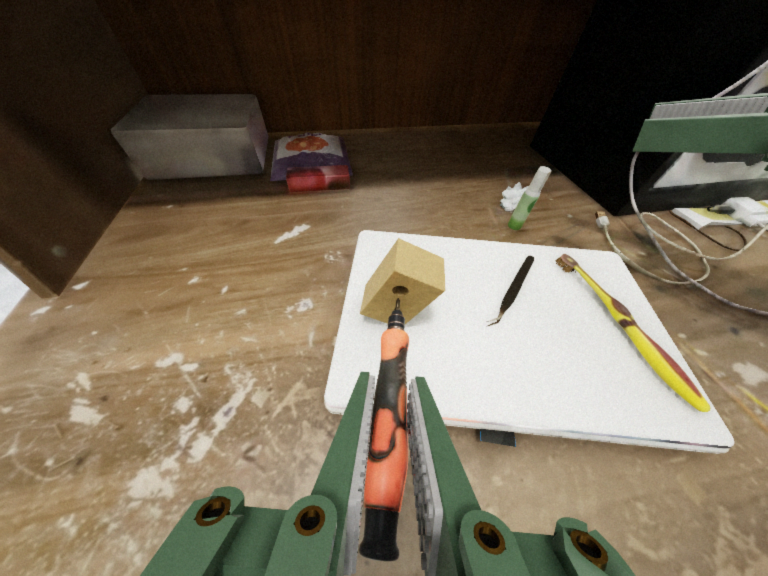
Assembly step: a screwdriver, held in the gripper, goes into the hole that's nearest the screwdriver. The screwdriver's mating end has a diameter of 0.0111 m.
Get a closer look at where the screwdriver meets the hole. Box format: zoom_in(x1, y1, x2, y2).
zoom_in(360, 270, 460, 370)
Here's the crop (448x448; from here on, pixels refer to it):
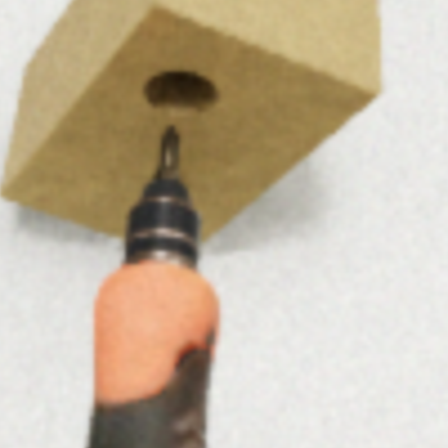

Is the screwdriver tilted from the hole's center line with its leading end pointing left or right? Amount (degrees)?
1° left

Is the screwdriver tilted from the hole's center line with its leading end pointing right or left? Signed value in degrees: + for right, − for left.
-1

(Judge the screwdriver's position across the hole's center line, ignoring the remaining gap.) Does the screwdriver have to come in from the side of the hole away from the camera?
Yes

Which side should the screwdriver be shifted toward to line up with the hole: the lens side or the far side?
the lens side

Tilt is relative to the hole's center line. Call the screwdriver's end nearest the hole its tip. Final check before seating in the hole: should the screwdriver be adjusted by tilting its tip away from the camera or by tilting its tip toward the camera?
It should be adjusted by tilting its tip 5° toward the camera.
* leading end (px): x=171, y=126
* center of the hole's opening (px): x=181, y=94
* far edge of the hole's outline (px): x=178, y=115
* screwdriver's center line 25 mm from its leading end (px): x=161, y=257
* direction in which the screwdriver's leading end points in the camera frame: [0.10, -0.74, 0.67]
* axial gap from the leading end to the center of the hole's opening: 3.4 mm
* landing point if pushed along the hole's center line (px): x=173, y=109
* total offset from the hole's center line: 4.5 mm
